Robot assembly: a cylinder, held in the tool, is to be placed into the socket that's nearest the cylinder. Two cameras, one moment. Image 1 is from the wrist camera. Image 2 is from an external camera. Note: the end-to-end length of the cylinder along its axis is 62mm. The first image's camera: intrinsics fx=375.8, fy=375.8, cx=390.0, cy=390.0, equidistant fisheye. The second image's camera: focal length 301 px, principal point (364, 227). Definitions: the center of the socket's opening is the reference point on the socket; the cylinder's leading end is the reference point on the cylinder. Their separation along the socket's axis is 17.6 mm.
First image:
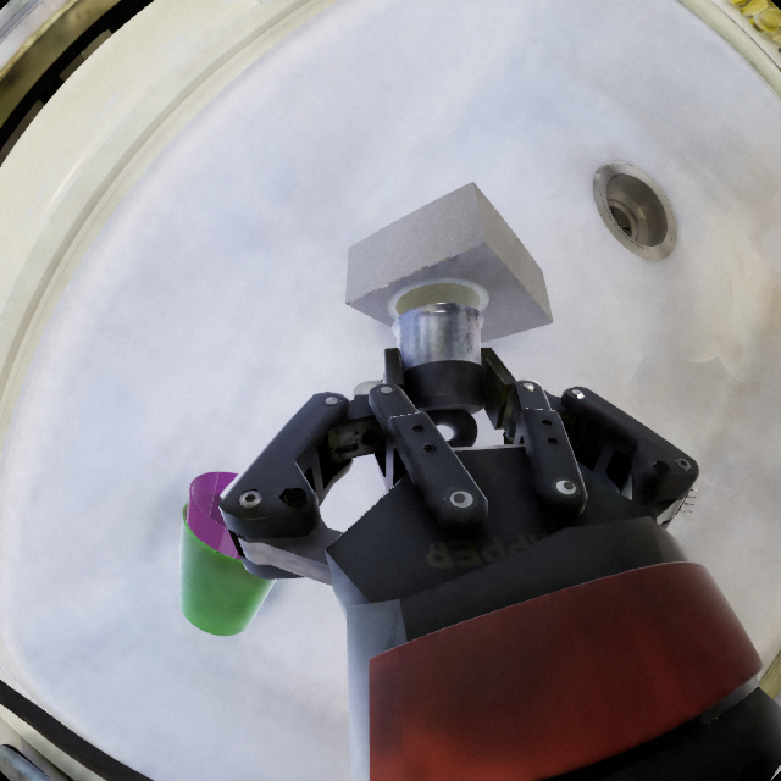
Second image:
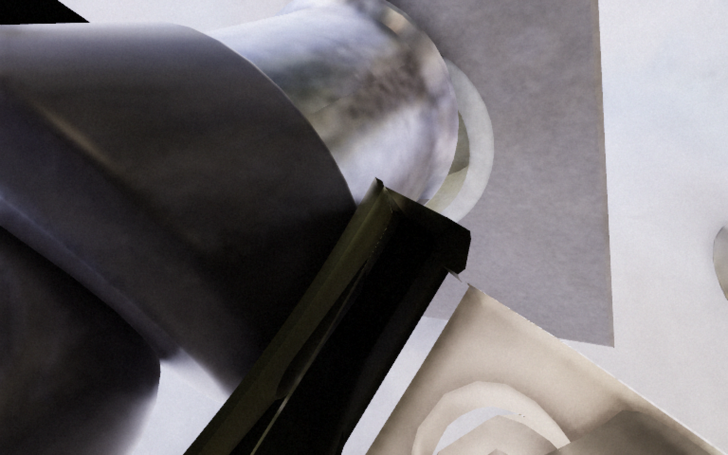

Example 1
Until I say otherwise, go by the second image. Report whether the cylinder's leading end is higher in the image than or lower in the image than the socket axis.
Higher
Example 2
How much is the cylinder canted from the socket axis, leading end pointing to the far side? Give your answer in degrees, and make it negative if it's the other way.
0.3
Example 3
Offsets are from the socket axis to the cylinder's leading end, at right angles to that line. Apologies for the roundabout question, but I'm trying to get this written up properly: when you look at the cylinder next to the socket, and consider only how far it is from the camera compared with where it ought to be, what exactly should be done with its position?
Move it farther from the camera
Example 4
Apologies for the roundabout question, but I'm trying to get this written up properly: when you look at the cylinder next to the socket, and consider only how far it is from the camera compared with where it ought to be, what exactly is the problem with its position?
It's too close to the camera
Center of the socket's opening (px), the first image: (437, 305)
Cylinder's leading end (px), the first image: (438, 324)
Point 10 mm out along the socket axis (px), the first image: (439, 322)
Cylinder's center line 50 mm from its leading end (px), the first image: (444, 432)
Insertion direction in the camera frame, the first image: [-0.01, -0.96, 0.29]
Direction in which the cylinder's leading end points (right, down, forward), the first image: [-0.01, -0.96, 0.29]
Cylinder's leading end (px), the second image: (339, 131)
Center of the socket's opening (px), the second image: (378, 156)
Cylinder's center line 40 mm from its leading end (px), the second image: (103, 281)
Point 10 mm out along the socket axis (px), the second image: (358, 173)
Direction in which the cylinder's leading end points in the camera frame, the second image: [0.50, -0.56, 0.66]
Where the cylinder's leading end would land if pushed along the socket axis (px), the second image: (383, 103)
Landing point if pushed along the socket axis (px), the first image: (435, 292)
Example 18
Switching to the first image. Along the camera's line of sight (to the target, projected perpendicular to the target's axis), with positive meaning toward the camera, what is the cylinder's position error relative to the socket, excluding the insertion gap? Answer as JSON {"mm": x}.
{"mm": 12.8}
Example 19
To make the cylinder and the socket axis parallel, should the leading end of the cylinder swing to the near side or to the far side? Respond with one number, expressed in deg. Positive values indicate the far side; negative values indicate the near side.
-0.2
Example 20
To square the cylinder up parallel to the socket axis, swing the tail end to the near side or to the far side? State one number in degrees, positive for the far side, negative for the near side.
0.2
